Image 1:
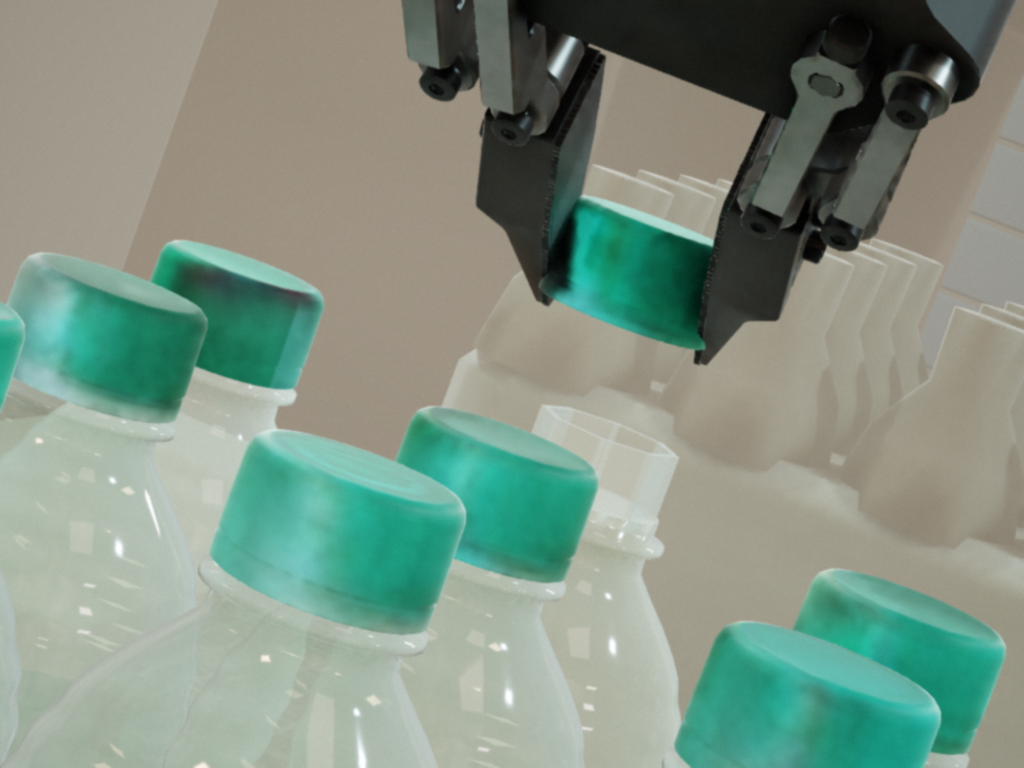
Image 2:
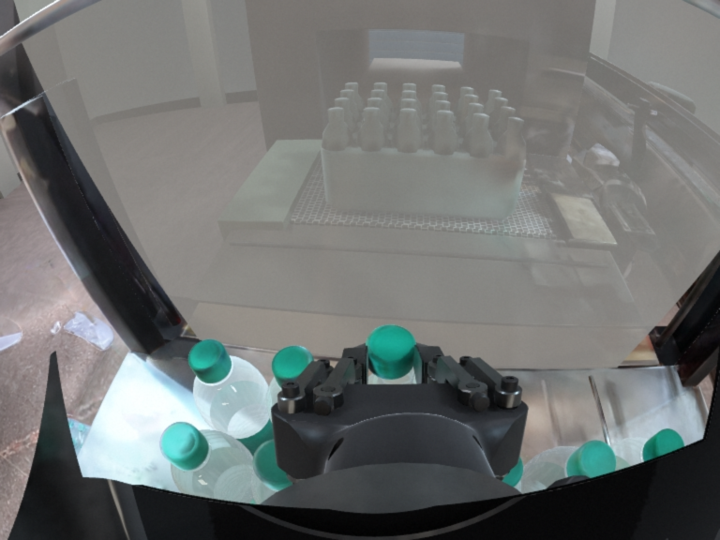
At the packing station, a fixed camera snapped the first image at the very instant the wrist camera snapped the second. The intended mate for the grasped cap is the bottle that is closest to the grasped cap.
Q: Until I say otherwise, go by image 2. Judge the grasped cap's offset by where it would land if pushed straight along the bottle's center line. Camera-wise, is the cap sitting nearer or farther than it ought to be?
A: nearer
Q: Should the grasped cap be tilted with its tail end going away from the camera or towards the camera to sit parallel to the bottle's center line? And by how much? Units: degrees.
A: 0°
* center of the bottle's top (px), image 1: (610, 430)
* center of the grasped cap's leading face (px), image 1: (621, 319)
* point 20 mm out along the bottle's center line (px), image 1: (651, 323)
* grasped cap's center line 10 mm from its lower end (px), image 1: (641, 264)
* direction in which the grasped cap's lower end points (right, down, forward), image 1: [-0.34, 0.93, 0.13]
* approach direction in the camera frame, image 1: [-0.35, 0.93, 0.14]
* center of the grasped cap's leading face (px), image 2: (390, 359)
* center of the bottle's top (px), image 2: (396, 370)
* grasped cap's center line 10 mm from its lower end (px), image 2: (390, 350)
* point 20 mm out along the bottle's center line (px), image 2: (397, 354)
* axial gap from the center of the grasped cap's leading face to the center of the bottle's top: 19.1 mm
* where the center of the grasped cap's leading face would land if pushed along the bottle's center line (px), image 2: (389, 374)
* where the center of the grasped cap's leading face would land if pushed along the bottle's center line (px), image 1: (582, 422)
